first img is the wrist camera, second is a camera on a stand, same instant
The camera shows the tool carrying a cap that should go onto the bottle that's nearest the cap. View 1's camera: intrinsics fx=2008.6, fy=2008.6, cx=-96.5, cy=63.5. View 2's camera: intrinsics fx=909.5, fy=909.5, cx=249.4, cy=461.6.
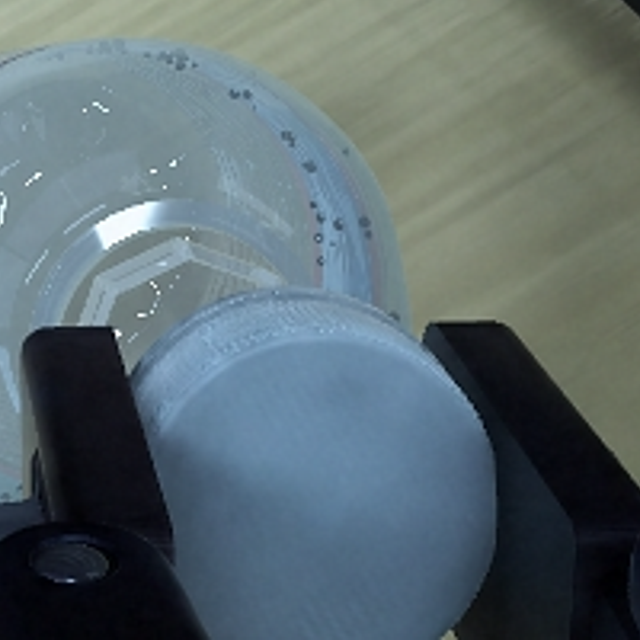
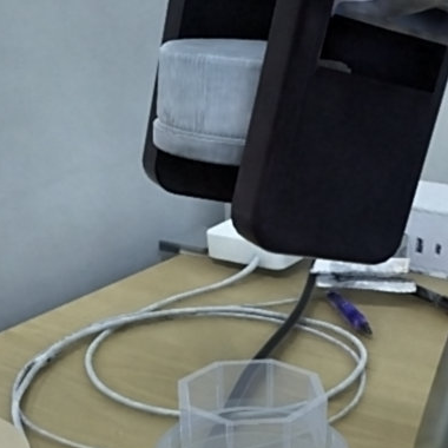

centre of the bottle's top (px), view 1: (196, 367)
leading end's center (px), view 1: (284, 465)
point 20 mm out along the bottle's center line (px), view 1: (232, 402)
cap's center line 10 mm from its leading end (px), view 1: (311, 503)
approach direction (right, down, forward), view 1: [-0.01, 0.00, 1.00]
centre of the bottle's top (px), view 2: (251, 389)
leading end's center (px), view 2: (260, 147)
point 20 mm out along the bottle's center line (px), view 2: (249, 260)
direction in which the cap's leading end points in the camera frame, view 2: [-0.06, 0.88, 0.48]
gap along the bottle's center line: 34.7 mm
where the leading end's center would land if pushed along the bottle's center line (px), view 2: (261, 382)
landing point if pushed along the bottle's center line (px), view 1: (212, 393)
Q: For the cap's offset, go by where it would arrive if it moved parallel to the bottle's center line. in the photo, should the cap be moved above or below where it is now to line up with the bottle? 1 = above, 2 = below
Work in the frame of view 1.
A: 1
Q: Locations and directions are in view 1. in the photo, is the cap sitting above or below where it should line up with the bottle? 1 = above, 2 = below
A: 2
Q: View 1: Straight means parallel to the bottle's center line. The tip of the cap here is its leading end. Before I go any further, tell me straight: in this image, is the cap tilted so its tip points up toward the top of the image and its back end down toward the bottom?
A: Yes
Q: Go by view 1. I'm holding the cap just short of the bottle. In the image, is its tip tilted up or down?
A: Up
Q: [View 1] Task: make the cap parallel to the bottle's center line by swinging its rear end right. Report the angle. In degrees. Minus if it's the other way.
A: -0.2
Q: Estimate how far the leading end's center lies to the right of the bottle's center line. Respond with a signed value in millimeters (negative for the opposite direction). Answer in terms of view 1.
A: 1.5
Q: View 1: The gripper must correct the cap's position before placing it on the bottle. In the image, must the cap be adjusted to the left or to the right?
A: To the left
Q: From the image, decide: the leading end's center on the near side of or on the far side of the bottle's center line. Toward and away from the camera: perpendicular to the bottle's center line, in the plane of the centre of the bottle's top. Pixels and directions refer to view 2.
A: far side
